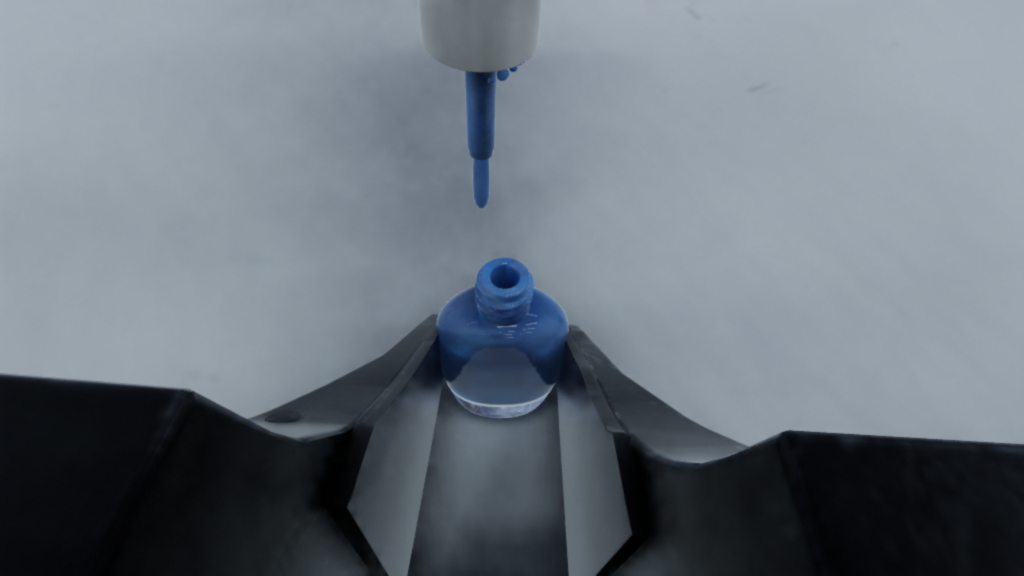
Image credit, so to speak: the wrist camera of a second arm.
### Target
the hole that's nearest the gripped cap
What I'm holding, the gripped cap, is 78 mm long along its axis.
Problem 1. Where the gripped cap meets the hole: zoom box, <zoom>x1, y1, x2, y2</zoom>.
<zoom>320, 20, 640, 340</zoom>
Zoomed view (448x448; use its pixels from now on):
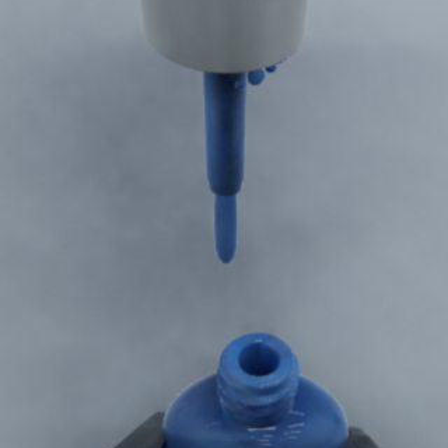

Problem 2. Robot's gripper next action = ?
Shift the gripped cap 5.1 mm right and 4.8 mm closer to the camera. Then slide it straight in.
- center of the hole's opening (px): [258, 358]
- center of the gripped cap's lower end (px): [226, 260]
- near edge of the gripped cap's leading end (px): [225, 267]
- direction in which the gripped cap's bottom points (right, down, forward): [-0.04, 0.57, 0.82]
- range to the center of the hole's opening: 11.5 cm
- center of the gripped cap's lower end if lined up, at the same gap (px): [262, 286]
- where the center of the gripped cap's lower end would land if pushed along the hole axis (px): [226, 333]
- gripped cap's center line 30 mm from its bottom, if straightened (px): [226, 60]
